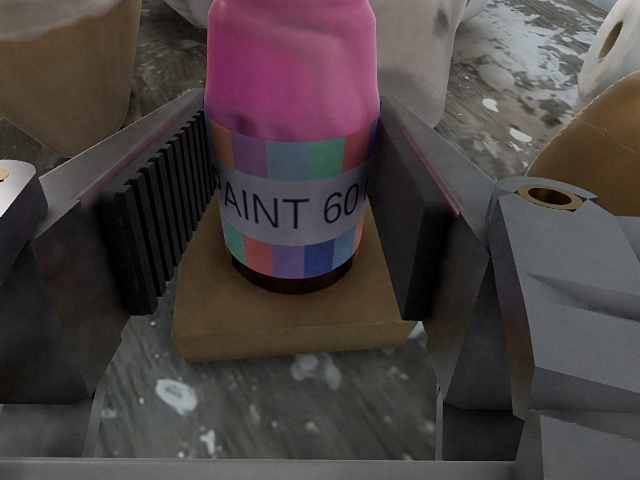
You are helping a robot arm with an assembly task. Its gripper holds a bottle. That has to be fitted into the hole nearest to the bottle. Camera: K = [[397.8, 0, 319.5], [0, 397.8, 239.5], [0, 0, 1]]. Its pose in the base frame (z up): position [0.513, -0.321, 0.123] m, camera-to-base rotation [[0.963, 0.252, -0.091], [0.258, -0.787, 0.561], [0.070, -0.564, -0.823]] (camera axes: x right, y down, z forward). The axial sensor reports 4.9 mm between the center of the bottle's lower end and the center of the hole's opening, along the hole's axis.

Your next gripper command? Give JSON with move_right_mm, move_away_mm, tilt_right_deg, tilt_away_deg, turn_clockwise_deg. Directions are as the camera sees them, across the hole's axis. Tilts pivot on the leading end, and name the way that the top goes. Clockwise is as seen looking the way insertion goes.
{"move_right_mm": 0.0, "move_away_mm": 2.4, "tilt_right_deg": 1, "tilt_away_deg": -12, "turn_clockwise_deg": 0}
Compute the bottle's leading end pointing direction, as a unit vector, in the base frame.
[0.08, -0.20, -0.98]
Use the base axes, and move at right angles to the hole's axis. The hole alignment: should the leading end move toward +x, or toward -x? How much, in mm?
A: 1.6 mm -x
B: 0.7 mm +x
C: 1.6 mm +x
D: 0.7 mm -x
D
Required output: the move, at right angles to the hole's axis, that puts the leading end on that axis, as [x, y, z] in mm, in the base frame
[-0.7, 2.3, 0.0]
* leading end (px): [293, 231]
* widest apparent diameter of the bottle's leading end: 132 px
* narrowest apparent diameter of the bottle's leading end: 89 px
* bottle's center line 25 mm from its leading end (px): [293, 159]
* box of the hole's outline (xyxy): [225, 184, 359, 294]
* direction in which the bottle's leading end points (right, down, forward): [-0.04, 0.73, 0.69]
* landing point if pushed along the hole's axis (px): [293, 240]
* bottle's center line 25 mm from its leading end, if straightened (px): [294, 173]
